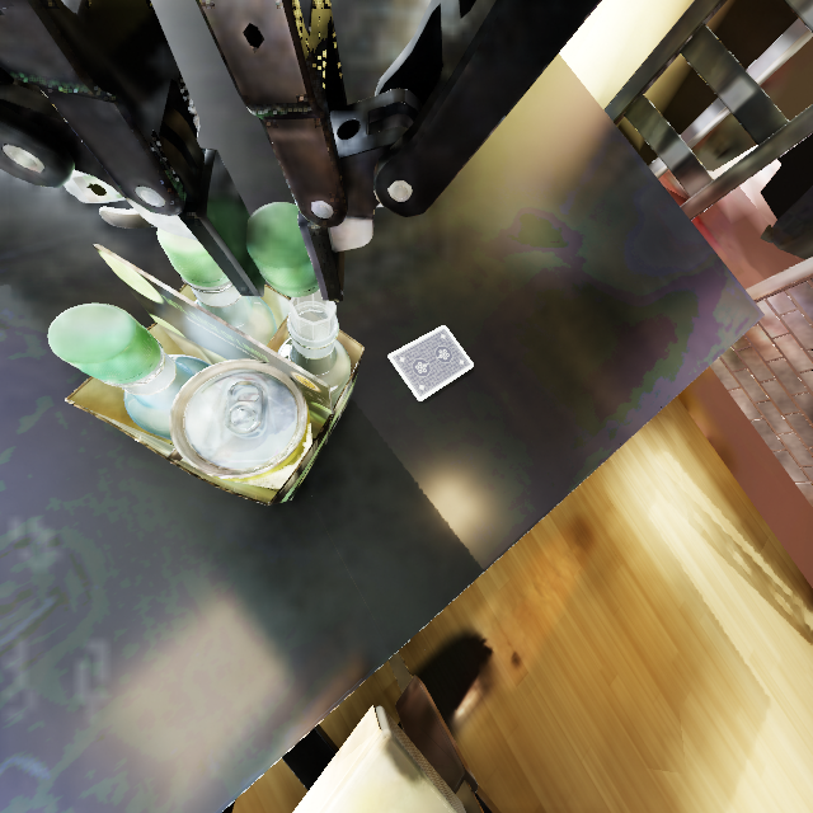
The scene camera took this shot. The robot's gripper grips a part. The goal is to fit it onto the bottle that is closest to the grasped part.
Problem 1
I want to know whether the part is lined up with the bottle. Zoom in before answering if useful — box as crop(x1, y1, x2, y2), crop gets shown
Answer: crop(220, 190, 390, 360)
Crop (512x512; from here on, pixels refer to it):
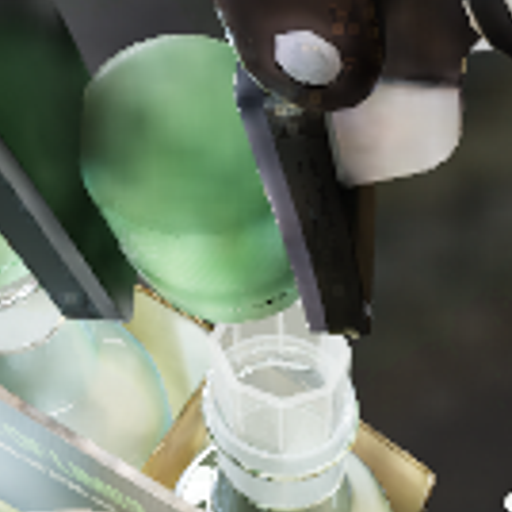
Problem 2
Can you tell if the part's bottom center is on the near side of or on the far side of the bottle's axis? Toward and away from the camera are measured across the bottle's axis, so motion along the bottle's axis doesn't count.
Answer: Far side
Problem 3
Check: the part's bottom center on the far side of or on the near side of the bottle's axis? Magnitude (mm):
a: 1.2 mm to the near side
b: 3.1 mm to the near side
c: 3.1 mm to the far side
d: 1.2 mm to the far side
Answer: c
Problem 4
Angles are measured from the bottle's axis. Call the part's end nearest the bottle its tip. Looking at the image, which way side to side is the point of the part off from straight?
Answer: Right
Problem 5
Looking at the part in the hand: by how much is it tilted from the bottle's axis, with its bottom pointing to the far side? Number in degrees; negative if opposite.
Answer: 8
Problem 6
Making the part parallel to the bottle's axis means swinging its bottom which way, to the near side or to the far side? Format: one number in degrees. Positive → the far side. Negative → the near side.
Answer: -8
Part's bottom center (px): (232, 234)
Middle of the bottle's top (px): (280, 347)
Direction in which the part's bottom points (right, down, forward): [-0.10, 0.13, 0.99]
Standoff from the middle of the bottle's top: 19.5 mm
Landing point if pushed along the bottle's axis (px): (240, 327)
